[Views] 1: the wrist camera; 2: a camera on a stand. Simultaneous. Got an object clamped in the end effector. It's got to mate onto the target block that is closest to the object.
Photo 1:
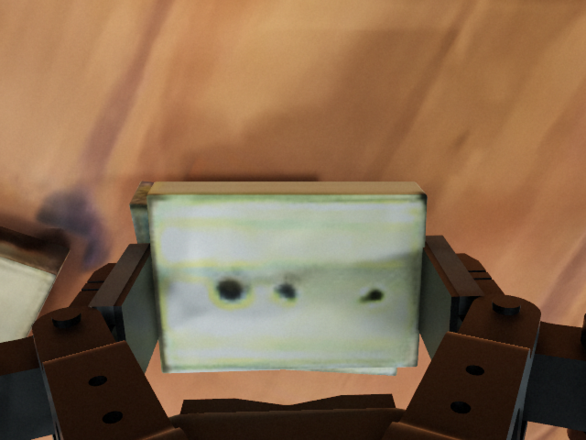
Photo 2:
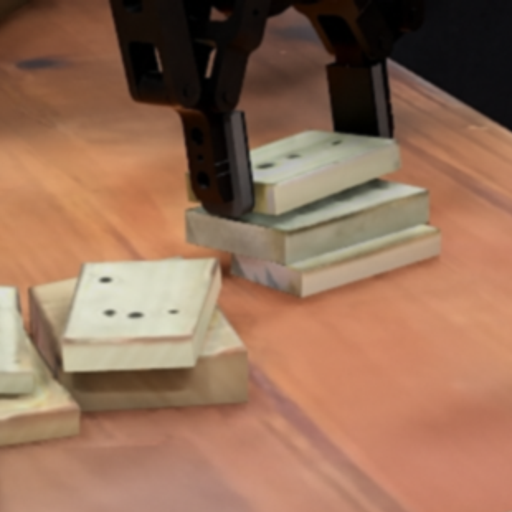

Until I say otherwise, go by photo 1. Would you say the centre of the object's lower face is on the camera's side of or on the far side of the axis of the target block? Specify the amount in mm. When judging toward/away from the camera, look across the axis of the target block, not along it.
Camera's side, 10 mm
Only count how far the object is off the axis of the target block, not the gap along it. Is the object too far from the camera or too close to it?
Too close to the camera, by 10 mm.
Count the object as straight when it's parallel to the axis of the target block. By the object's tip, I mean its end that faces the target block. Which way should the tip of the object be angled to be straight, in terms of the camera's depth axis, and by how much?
Toward the camera, 4°
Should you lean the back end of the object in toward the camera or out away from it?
away
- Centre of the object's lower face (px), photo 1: (286, 268)
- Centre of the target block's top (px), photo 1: (272, 296)
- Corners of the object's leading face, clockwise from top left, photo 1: (150, 181), (417, 177), (407, 345), (167, 350)
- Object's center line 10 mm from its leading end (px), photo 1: (286, 285)
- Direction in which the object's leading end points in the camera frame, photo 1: [-0.01, -0.34, 0.94]
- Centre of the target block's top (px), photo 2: (307, 199)
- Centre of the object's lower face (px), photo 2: (294, 185)
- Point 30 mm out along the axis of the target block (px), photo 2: (303, 119)
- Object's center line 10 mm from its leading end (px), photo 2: (291, 159)
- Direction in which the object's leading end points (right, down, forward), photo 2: [0.13, 0.94, 0.31]
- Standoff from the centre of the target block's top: 3 mm
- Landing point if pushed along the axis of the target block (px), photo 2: (294, 192)
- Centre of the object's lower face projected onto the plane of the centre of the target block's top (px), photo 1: (286, 263)
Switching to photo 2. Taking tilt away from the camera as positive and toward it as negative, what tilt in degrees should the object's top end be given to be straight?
-2°
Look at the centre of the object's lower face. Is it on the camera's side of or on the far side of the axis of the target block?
Far side
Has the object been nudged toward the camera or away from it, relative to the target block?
Away from it
